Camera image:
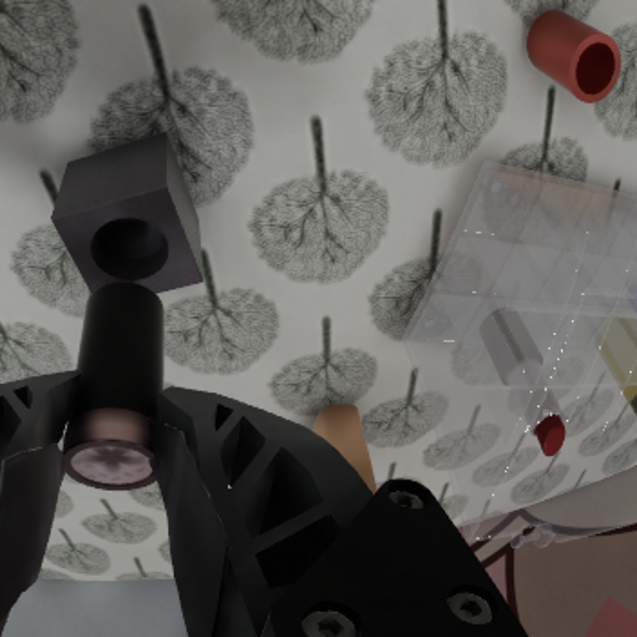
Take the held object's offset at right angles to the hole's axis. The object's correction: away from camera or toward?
Toward the camera.
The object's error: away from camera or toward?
Away from the camera.
